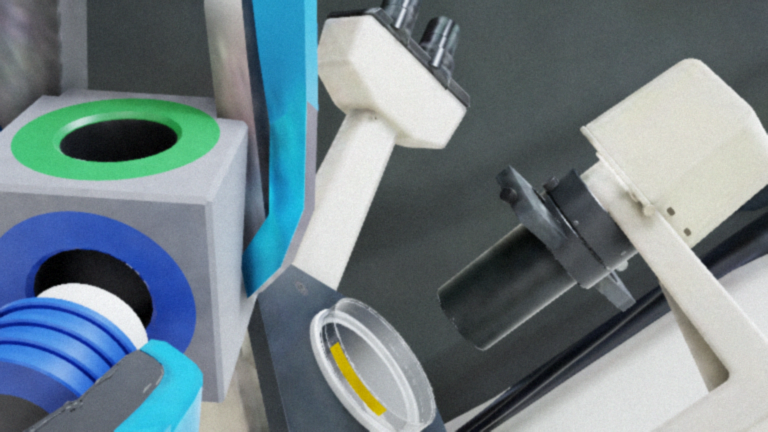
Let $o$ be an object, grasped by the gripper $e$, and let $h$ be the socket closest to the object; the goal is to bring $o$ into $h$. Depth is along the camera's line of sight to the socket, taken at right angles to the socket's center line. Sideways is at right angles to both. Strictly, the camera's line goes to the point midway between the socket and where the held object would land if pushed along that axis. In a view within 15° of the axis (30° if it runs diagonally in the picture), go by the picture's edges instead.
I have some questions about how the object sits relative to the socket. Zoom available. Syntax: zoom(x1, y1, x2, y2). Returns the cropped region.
zoom(0, 152, 280, 432)
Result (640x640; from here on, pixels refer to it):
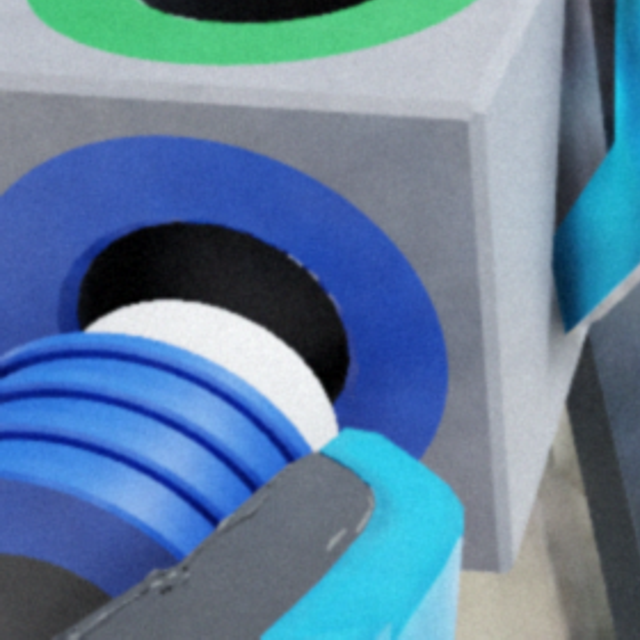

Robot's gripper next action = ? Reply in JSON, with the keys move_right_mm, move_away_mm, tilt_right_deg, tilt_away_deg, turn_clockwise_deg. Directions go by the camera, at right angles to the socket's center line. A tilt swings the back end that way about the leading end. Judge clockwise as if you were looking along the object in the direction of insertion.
{"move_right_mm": -3.7, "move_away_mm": 3.7, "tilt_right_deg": 4, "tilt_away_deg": 2, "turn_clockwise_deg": 0}

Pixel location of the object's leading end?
(202, 418)

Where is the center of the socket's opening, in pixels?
(208, 344)

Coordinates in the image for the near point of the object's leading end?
(262, 320)

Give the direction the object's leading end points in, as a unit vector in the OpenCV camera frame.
[0.08, -0.44, 0.90]

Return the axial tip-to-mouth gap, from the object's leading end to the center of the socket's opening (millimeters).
15.3 mm

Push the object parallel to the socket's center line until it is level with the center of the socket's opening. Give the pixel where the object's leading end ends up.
(248, 339)
